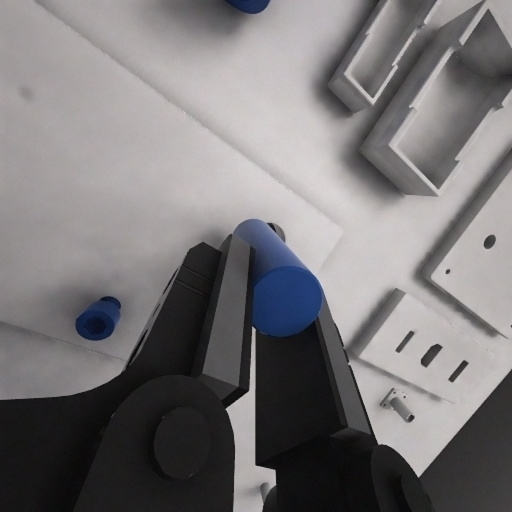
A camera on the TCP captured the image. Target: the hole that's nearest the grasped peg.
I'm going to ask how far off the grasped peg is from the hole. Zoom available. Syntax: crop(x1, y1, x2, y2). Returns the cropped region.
crop(180, 130, 380, 330)
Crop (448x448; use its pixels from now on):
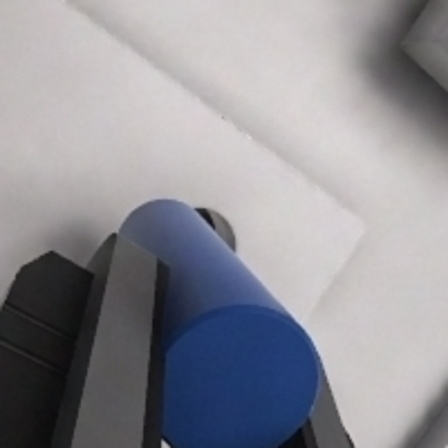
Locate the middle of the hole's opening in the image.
(195, 250)
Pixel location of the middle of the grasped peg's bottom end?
(163, 244)
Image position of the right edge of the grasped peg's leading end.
(209, 243)
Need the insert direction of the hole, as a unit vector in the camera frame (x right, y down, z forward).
[-0.23, -0.29, 0.93]
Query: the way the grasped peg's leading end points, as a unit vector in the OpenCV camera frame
[-0.14, -0.33, 0.93]
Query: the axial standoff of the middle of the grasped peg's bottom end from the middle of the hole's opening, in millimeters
14 mm
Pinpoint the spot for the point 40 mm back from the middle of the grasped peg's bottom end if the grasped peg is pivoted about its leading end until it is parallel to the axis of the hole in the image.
(247, 329)
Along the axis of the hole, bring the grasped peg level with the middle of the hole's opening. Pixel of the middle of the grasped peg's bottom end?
(147, 229)
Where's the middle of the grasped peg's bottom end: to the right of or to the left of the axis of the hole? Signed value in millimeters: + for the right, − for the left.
-10
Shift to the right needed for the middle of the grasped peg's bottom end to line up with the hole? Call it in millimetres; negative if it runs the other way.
+10
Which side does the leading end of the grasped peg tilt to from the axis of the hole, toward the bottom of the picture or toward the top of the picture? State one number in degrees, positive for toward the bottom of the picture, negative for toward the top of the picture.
-2.4
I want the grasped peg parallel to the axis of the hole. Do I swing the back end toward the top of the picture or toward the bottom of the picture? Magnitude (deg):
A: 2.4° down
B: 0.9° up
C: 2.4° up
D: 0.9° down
C
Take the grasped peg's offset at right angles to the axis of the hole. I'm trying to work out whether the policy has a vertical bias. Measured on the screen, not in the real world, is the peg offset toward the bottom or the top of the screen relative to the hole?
Top
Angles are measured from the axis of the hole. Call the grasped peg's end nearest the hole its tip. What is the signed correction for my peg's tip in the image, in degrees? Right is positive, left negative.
-5.0°
